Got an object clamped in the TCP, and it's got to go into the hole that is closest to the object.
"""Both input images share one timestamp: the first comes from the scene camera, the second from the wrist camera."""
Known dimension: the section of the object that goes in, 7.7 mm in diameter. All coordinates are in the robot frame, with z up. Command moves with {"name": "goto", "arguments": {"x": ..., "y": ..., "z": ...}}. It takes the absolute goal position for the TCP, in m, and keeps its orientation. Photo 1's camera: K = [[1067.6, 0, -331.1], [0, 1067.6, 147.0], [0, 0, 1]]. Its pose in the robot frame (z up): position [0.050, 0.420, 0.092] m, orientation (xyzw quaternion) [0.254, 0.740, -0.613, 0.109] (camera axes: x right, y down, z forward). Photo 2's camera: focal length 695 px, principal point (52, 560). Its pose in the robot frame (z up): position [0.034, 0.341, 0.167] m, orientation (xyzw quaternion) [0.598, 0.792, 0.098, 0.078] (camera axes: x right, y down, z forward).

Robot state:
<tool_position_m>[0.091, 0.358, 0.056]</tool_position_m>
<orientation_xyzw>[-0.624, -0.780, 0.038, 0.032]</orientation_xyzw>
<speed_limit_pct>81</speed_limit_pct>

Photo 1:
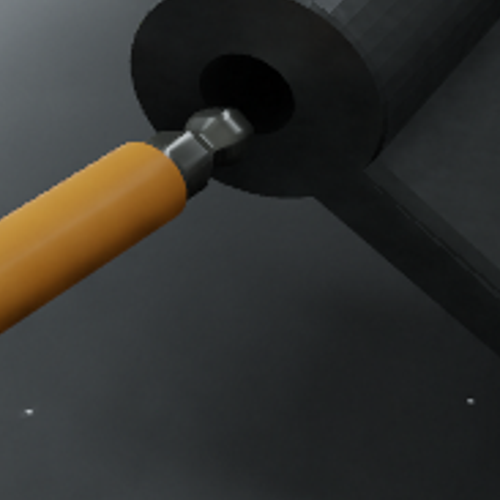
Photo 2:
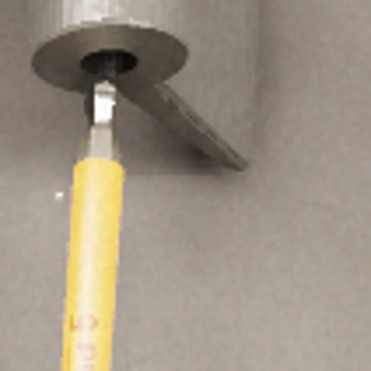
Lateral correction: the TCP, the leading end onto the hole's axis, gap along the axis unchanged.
{"name": "goto", "arguments": {"x": 0.091, "y": 0.359, "z": 0.058}}
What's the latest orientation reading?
[-0.624, -0.780, 0.038, 0.032]
